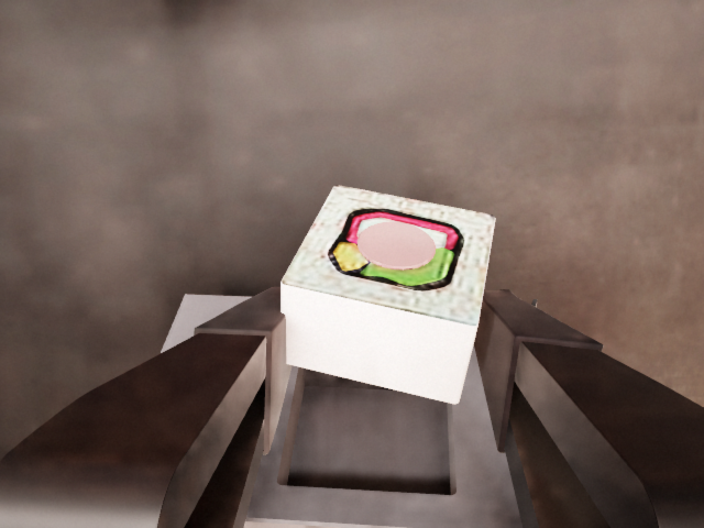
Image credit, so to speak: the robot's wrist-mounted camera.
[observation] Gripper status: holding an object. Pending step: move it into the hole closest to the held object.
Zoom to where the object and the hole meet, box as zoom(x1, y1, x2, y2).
zoom(170, 118, 580, 528)
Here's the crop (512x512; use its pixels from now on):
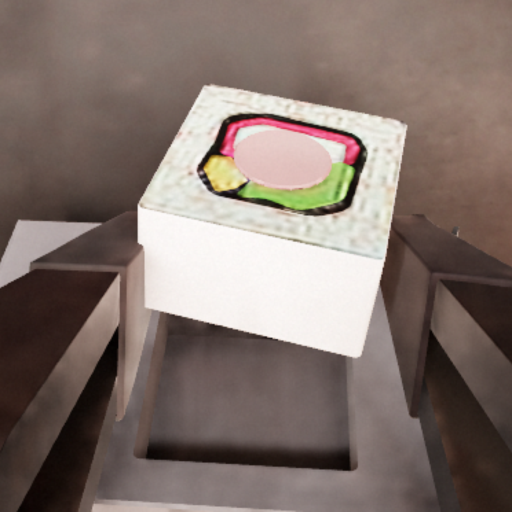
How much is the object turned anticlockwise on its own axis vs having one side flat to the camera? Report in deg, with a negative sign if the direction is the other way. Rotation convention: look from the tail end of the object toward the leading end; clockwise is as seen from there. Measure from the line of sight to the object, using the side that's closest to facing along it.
-7
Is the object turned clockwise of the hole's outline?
Yes.
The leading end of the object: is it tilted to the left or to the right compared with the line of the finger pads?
Left
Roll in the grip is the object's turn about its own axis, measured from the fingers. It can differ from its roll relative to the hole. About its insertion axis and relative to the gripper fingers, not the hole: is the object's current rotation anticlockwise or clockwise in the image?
clockwise
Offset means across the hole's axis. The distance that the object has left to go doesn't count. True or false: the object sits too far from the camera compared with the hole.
True
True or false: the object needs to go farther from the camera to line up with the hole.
False
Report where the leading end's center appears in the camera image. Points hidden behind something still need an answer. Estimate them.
(270,257)
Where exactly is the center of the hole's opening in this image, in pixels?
(250,372)
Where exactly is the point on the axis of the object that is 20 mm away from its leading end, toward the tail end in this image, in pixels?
(282,167)
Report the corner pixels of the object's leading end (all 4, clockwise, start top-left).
(200,175), (385,214), (359,362), (135,308)
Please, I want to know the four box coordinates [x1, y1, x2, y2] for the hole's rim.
[132, 293, 358, 471]
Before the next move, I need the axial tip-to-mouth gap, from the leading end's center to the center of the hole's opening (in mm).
26 mm
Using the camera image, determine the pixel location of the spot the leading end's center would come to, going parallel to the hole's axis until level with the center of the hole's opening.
(268,354)
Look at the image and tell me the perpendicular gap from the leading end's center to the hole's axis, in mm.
6 mm
